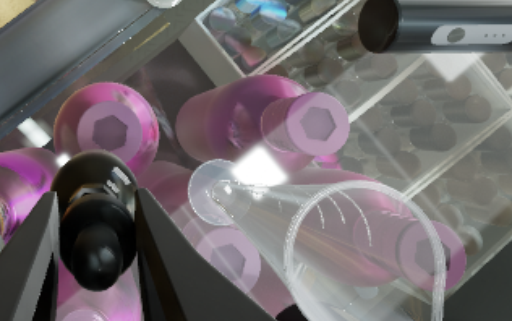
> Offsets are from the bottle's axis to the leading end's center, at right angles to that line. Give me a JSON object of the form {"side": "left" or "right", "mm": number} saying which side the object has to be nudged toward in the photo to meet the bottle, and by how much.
{"side": "left", "mm": 1.5}
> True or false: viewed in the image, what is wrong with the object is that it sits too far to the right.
True
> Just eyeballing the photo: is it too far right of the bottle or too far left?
It's too far right.
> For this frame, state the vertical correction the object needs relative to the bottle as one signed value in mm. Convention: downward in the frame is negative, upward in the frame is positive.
+3.2 mm
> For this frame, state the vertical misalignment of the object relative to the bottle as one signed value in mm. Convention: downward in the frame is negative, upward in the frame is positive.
-3.2 mm
